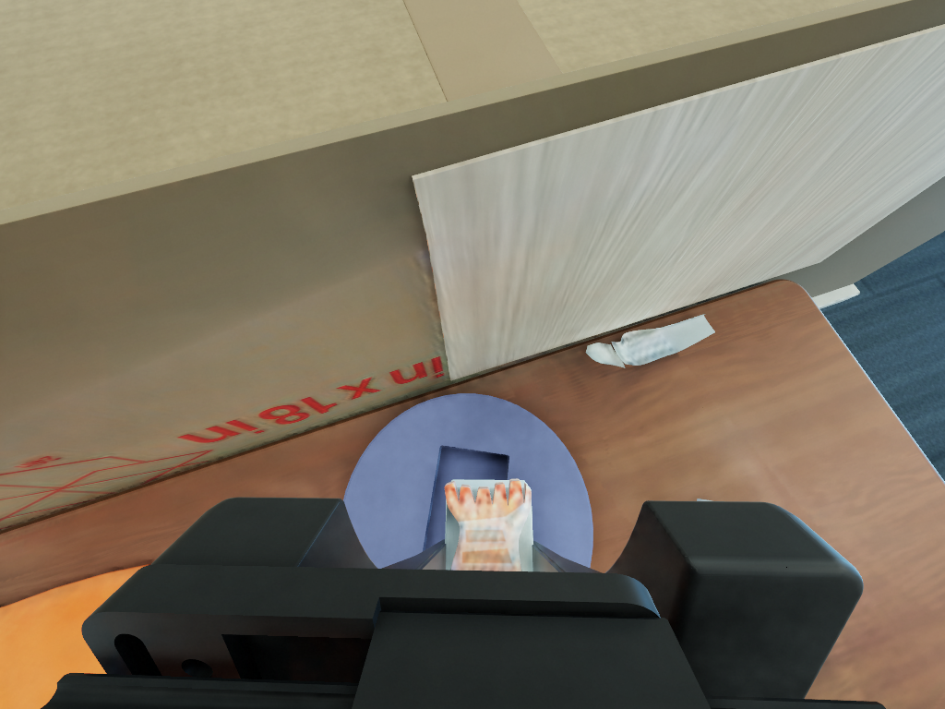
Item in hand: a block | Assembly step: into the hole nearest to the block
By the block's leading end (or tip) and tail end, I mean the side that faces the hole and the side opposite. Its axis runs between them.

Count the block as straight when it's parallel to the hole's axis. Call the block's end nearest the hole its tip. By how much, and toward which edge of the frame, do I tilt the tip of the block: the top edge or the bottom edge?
5° toward the bottom edge

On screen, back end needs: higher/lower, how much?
Higher, 5°

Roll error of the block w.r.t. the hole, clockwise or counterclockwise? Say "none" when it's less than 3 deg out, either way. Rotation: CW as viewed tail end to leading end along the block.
counterclockwise

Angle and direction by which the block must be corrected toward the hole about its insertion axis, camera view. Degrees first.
8° clockwise

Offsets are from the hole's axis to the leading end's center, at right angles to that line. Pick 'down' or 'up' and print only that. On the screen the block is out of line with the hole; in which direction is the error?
down

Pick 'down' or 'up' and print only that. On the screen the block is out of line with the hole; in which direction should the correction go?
up

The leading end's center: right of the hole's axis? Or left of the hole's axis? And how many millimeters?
11.5 mm right

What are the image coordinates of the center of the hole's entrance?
[465, 518]

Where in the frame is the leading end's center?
[488, 555]

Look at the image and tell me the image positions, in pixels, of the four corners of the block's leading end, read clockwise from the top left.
[451, 479], [525, 479], [530, 640], [448, 638]

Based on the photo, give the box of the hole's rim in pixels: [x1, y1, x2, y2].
[416, 445, 509, 602]

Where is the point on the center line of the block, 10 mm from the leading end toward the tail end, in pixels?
[488, 564]

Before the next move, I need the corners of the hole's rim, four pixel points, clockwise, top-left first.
[440, 445], [509, 455], [495, 602], [416, 589]

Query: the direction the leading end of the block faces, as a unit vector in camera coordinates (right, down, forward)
[0.04, 0.23, 0.97]

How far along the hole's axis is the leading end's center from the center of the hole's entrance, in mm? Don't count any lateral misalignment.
Hard to tell when looking along the axis: probably 10 to 30 mm. A side view would settle it.

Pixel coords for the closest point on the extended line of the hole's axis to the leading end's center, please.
[464, 524]

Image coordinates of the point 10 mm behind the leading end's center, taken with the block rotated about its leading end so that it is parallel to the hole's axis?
[489, 562]

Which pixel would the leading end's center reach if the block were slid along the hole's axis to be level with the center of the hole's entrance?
[487, 545]
